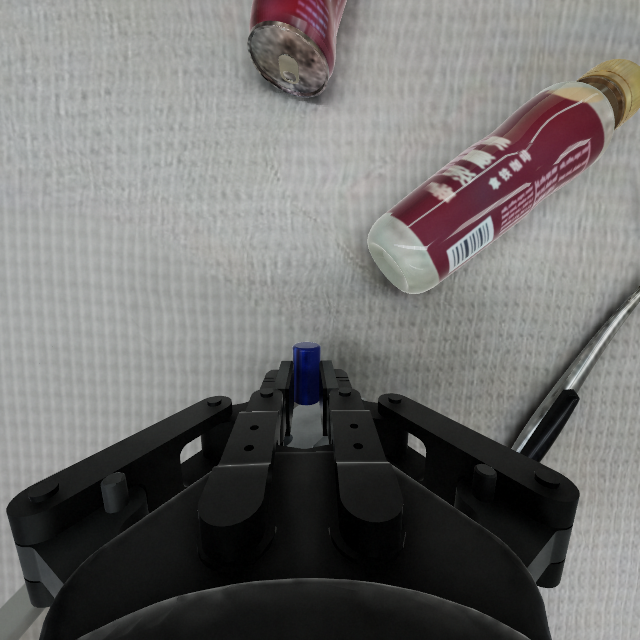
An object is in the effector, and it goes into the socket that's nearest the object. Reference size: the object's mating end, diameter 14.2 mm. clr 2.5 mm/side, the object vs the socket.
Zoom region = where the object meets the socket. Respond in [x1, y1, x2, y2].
[240, 330, 410, 500]
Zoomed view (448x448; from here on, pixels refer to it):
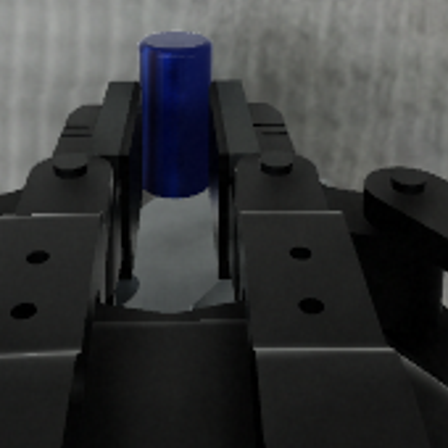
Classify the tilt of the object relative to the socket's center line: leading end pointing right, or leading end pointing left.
Left
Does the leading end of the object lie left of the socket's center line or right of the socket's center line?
Right
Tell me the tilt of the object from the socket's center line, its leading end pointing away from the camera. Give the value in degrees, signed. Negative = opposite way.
8
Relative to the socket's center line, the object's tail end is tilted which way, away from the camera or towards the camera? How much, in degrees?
8° towards
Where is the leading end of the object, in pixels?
(175, 182)
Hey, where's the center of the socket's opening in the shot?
(92, 294)
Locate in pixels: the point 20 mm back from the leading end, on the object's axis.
(175, 89)
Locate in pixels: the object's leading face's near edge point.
(180, 199)
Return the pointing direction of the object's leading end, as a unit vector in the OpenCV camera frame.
[-0.01, 0.98, 0.19]
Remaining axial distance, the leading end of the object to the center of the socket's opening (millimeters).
18 mm
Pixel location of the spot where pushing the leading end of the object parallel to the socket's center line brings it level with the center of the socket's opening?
(192, 266)
